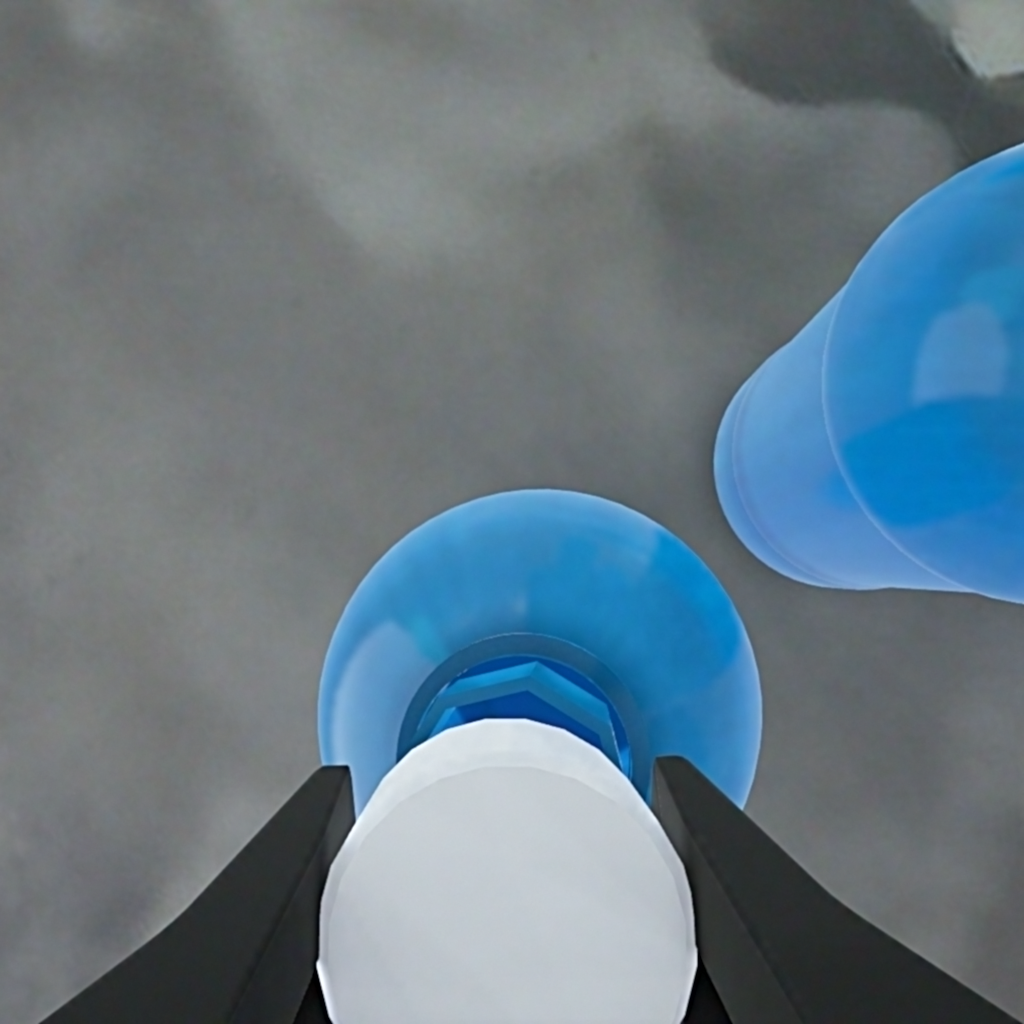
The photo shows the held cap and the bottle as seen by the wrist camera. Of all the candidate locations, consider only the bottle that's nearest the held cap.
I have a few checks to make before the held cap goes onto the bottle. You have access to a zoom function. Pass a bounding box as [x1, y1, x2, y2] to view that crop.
[340, 494, 870, 1024]
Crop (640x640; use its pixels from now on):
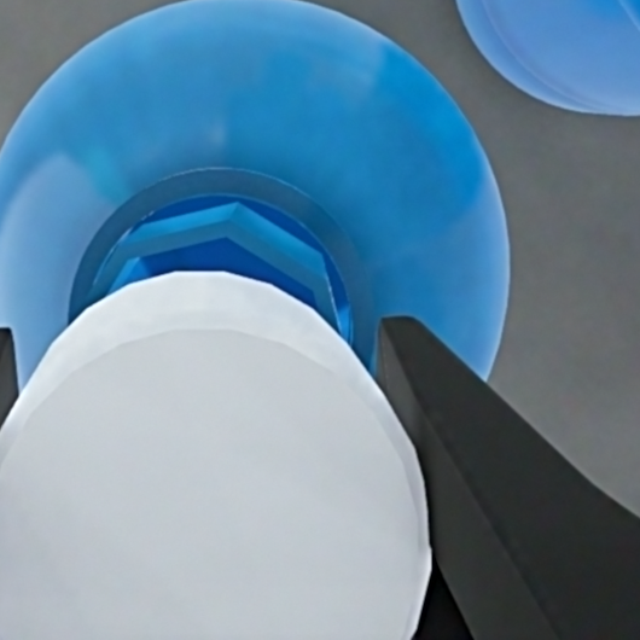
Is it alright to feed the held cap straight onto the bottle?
Not yet. Tilt the held cap's rear end 4.2° to the left, pivoting on its leading end. Move the held cap 0.68 cm toward the top of the picture. Then push it straight on.
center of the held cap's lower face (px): (199, 459)
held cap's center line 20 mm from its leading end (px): (201, 530)
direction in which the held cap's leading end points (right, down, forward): [-0.01, 0.07, 1.00]
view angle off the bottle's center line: 11.2°
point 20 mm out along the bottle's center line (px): (187, 421)
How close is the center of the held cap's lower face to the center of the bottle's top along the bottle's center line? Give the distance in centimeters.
Hard to tell from nearly end-on: probably 0.00 to 1.30 cm. A look from the side would settle it.
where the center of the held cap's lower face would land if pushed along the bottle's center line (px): (201, 449)
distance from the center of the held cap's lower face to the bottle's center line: 0.68 cm
